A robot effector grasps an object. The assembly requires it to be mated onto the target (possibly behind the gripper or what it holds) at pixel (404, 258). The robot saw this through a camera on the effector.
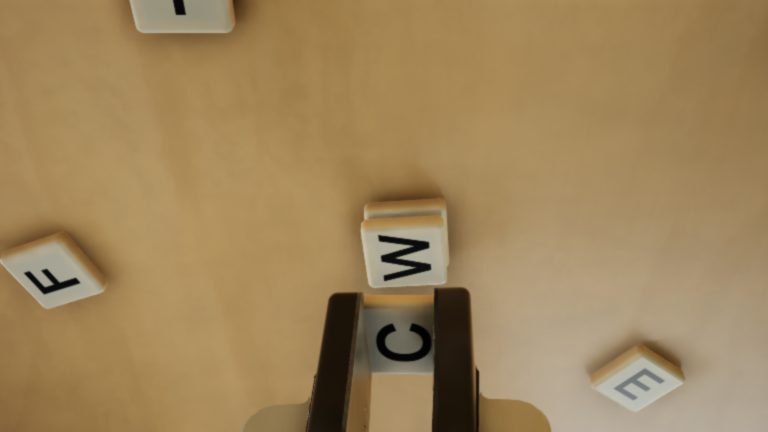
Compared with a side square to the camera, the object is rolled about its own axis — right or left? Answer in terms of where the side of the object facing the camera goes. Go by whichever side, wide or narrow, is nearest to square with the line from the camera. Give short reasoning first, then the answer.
Across its leading end, its midline runs from (360, 328) to (448, 329)
Square to the camera, that would run from (360, 325) to (448, 332)
So it's rolled about 5° left
Answer: Left
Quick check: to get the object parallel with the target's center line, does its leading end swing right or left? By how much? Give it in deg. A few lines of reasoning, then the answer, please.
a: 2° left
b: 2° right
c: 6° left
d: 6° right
Leading end at (404, 329)
10 mm back along its center line: (402, 359)
If it were straight, that would be at (404, 365)
The difference has a component of 1.9 px left
At about 4.91 px/mm, that's 1.9 / 4.91 = 0.4 mm
Its rear end leans asin(0.4 / 10) = 2° that way, so its leading end points right
Answer: a
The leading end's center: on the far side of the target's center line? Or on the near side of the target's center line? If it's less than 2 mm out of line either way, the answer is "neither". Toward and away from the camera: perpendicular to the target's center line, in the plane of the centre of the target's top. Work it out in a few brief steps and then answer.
Leading end at (404, 329), target at (404, 258)
Gap along the axis ≈ 17.5 mm
Pushed straight on, it lands at (404, 273)
Its miss has a component of 14.6 px to the far side
Scale that way ≈ 3.19 px/mm
Offset = 14.6 / 3.19 = 4.6 mm
Answer: Far side
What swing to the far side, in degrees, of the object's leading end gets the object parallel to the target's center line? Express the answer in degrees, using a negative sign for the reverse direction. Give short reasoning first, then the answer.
If it were straight, the object would be seen about 47° from end-on
It's seen about 37° from end-on
Its rear end leans 47 - 37 = 10° to the near side, so its leading end points to the far side
Answer: -10
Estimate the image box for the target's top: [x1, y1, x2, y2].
[359, 224, 447, 289]
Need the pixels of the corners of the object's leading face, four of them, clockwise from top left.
(358, 292), (448, 292), (448, 364), (363, 363)
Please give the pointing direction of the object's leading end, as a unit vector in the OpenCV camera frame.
[0.07, -0.47, 0.88]
